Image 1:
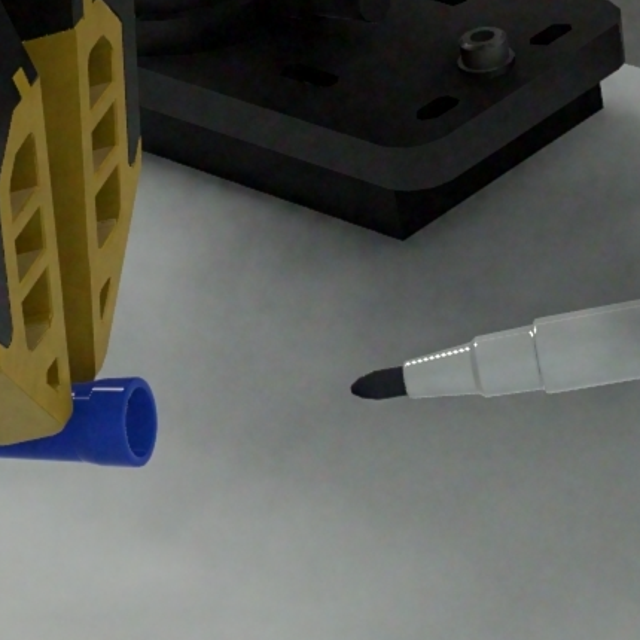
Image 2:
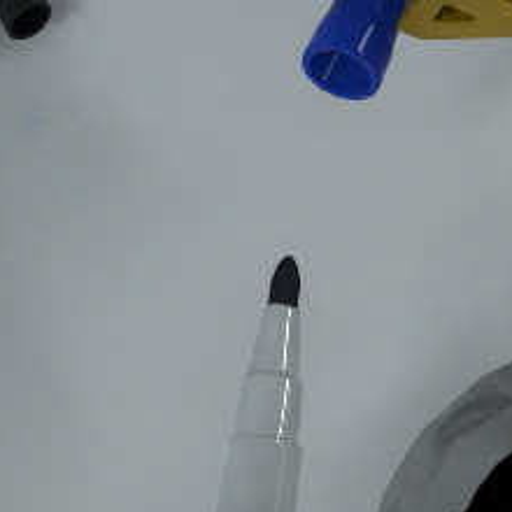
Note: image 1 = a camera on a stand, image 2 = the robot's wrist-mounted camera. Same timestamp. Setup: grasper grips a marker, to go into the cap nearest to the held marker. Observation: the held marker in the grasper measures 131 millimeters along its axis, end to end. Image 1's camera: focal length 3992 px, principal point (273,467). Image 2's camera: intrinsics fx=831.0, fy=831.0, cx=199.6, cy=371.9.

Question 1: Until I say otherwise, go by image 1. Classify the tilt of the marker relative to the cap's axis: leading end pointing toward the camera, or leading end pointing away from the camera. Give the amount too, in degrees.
toward, 12°
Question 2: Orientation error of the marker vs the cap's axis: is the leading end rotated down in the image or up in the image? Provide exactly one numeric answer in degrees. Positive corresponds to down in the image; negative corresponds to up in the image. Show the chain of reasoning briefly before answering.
Leading end at (350,389)
30 mm back along its center line: (546,355)
If it were straight, that would be at (540,388)
The difference has a component of 33.1 px up in the image
At about 6.73 px/mm, that's 33.1 / 6.73 = 4.9 mm
Its back end leans asin(4.9 / 30) = 9° that way, so its leading end points down in the image
Answer: +9
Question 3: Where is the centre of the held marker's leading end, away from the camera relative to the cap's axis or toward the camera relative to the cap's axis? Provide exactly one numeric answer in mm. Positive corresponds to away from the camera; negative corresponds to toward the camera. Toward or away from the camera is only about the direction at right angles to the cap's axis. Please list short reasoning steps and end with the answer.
Image 1: leading end at (350,389), cap at (140,422)
Image 2: leading end at (289,256), cap at (339,74)
Let g be the gap along the axis, d the offset away from image 1's camera, and s the offset downward in image 1
s ≈ -4.7 mm
In image 1 it looks 31.7 mm out along the axis: 0.92 g + 0.4 d = 31.7
In image 2 it looks 4.5 mm across the axis (right is positive): 0.84 d - 0.54 s = 4.5
Solving: g = 33.4 mm, d = 2.3 mm
Answer: +2.3
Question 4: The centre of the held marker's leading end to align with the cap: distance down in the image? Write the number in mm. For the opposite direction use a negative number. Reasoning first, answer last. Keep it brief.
Leading end at (350,389), cap at (140,422)
Gap along the axis ≈ 33.6 mm
Pushed straight in, it lands at (146,391)
Its miss has a component of 30.7 px up in the image
Scale that way ≈ 6.52 px/mm
Offset = 30.7 / 6.52 = 4.7 mm
Answer: +4.7
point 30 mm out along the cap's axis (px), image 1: (323,421)
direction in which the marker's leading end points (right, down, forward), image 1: [-0.97, 0.17, 0.16]
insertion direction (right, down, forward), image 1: [-0.93, 0.00, 0.37]
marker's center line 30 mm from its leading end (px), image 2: (263,448)
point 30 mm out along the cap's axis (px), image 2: (268,230)
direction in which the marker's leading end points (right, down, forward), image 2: [0.15, -0.97, 0.21]
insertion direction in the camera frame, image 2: [0.41, -0.89, 0.19]
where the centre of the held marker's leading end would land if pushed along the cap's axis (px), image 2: (369,77)
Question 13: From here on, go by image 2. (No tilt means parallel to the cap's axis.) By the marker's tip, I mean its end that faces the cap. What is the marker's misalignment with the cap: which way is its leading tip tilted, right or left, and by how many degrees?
Left, 15 degrees
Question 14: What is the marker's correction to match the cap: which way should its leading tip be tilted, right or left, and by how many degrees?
Right, 15 degrees
